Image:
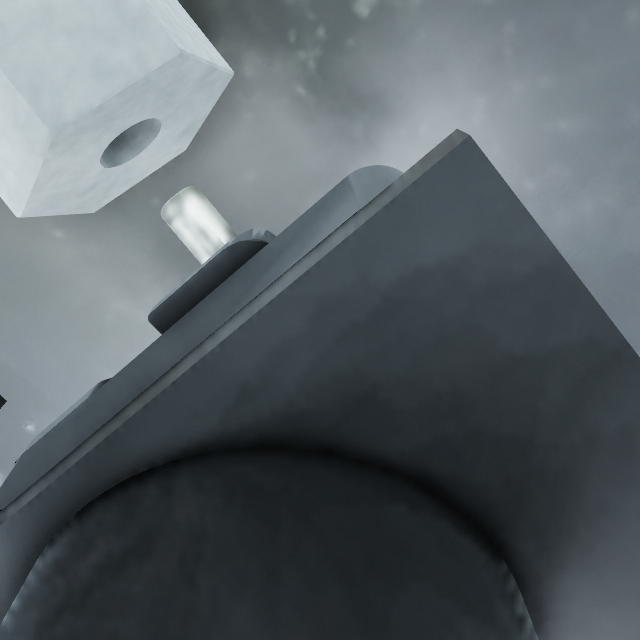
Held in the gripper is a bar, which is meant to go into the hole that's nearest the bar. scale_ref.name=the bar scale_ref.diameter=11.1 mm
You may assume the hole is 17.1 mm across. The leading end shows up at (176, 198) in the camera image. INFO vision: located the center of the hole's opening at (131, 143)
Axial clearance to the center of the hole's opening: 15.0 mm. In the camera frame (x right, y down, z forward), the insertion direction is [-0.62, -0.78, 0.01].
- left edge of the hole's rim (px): (101, 166)
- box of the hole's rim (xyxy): [99, 118, 161, 168]
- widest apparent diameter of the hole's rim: 75 px
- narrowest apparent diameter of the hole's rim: 28 px
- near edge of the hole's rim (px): (122, 132)
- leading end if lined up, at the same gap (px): (171, 194)
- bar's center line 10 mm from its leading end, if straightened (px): (202, 231)
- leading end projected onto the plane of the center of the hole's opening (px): (137, 148)
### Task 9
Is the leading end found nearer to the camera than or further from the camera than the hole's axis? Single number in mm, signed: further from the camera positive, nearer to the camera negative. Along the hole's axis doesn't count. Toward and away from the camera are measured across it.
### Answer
+5
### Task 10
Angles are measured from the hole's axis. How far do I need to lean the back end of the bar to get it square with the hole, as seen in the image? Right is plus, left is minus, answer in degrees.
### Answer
-2°
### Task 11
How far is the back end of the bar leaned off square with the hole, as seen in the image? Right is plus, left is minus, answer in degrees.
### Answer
2°
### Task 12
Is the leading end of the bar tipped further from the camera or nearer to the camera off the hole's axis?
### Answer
nearer
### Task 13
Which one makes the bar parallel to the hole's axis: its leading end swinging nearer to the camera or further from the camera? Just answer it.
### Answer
further
